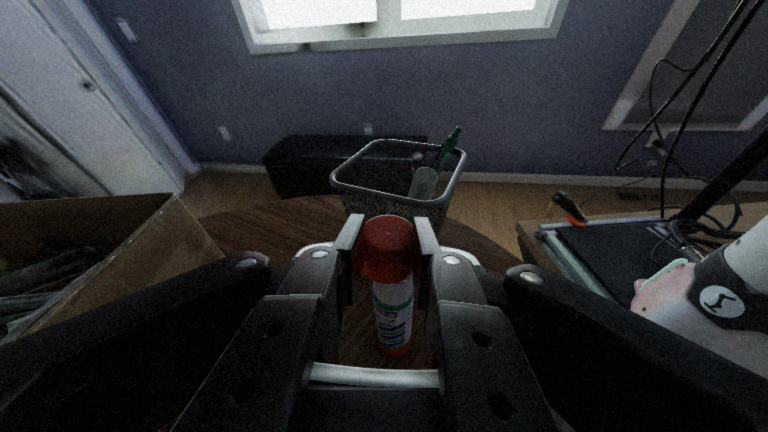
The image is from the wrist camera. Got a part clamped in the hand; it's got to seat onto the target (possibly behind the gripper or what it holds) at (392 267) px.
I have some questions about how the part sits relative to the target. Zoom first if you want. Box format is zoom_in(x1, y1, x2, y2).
zoom_in(340, 210, 460, 330)
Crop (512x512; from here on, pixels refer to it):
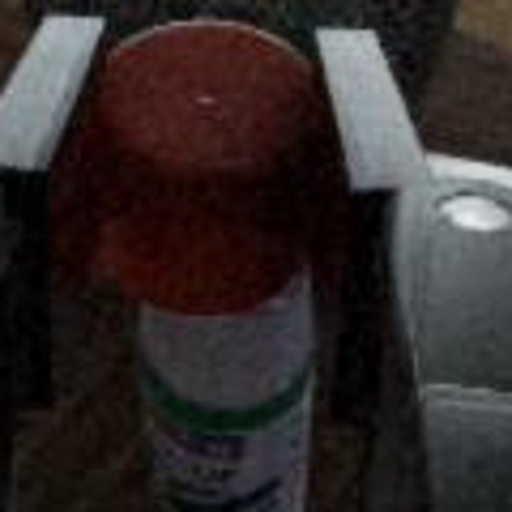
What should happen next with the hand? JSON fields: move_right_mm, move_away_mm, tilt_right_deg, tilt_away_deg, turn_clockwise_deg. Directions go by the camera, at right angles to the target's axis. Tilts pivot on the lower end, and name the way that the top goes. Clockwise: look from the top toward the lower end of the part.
{"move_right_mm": 2.5, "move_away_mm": 5.4, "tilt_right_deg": -3, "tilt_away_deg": 0, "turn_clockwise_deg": 0}
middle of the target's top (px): (223, 247)
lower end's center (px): (202, 222)
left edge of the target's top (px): (134, 250)
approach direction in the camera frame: [0.04, 0.76, 0.65]
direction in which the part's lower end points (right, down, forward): [-0.02, 0.76, 0.65]
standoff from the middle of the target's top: 12 mm
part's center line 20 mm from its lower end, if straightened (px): (195, 103)
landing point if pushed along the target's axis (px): (205, 282)
